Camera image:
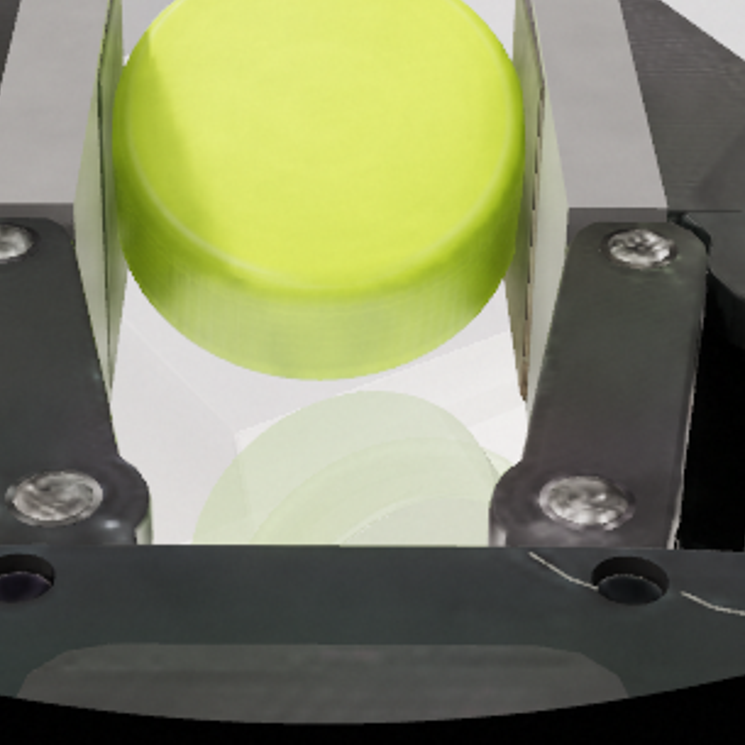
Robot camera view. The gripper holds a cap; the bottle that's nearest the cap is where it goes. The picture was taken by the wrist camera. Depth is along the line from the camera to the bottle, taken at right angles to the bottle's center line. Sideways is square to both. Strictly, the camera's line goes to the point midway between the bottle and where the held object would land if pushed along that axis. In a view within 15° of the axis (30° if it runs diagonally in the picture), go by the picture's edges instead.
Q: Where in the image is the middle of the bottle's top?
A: (339, 531)
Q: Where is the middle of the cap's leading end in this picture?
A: (318, 201)
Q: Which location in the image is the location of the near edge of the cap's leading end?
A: (416, 361)
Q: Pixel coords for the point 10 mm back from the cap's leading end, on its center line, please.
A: (319, 126)
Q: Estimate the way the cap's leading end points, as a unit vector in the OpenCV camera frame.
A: [-0.02, 0.52, 0.86]
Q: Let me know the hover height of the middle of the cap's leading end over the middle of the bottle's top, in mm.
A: 21
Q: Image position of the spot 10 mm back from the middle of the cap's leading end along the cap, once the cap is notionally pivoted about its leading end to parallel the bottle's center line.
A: (264, 119)
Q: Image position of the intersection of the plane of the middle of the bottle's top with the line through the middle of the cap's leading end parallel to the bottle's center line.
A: (422, 355)
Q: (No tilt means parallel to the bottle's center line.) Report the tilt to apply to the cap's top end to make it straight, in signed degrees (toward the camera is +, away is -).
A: -18°
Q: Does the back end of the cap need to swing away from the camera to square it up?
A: Yes
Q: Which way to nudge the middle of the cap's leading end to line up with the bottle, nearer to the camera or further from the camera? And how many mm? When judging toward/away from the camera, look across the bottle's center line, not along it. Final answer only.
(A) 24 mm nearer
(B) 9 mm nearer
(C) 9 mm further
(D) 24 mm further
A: B
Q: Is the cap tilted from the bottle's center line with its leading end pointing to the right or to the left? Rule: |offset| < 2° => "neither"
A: left
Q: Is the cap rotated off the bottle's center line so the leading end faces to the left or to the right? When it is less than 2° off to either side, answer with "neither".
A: left
